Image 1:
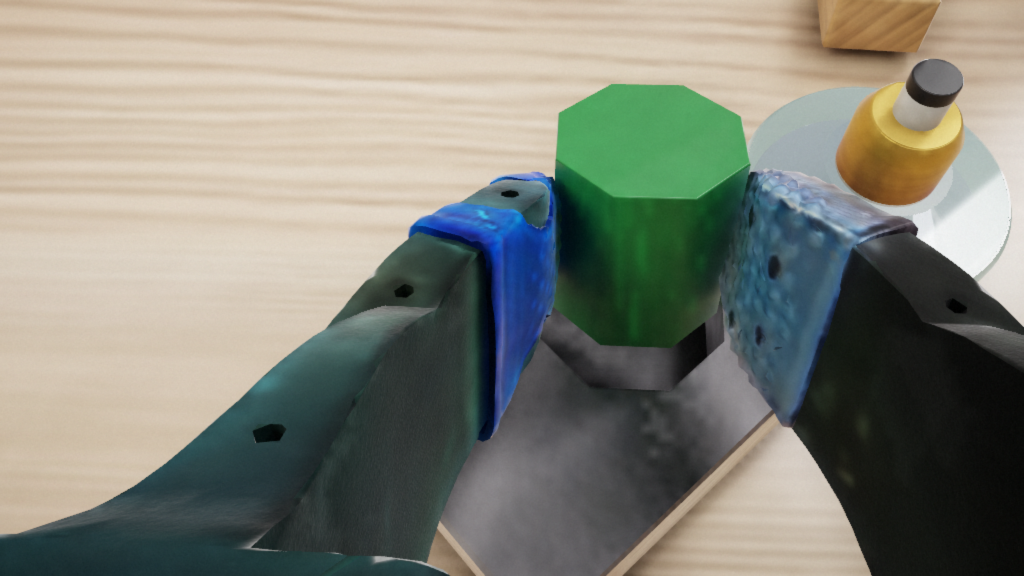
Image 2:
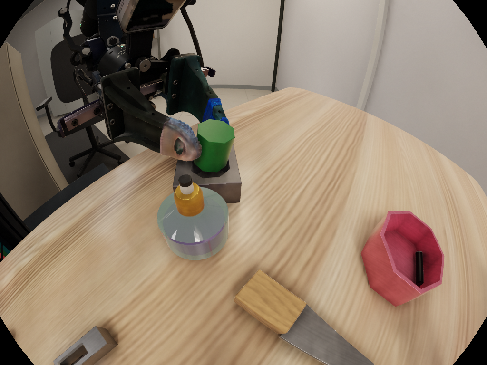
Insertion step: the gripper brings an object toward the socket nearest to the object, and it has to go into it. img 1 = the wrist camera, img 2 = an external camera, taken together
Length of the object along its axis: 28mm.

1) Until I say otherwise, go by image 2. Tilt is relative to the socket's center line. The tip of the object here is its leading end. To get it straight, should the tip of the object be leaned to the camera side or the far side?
Lean it 11° to the camera side.
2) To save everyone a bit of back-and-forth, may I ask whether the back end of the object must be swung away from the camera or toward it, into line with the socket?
Away
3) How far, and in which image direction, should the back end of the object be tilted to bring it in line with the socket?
10° to the left
